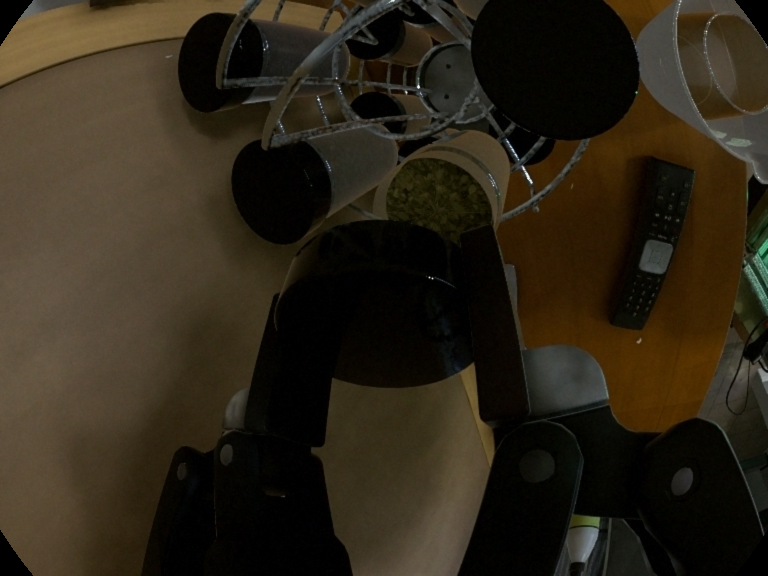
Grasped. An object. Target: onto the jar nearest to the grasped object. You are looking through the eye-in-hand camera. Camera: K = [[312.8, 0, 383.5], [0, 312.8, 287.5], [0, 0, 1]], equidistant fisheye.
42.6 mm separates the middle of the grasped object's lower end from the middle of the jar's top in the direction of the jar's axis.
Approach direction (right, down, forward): [0.40, -0.53, 0.75]
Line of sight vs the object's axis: 50°
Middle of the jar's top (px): (436, 212)

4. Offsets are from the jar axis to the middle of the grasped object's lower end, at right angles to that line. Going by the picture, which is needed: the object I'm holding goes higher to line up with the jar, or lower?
higher

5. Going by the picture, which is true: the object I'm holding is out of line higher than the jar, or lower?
lower
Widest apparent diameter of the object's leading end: 193 px
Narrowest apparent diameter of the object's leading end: 129 px
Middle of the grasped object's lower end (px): (383, 299)

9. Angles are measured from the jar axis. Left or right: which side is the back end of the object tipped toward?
Right

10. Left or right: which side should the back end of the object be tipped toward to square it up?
Left
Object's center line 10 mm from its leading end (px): (380, 334)
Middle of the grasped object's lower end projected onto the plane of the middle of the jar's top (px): (433, 229)

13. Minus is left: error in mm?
-1 mm

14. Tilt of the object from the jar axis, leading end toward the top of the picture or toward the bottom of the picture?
Up

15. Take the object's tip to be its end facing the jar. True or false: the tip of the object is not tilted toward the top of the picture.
False
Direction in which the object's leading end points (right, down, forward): [0.07, -0.74, 0.67]
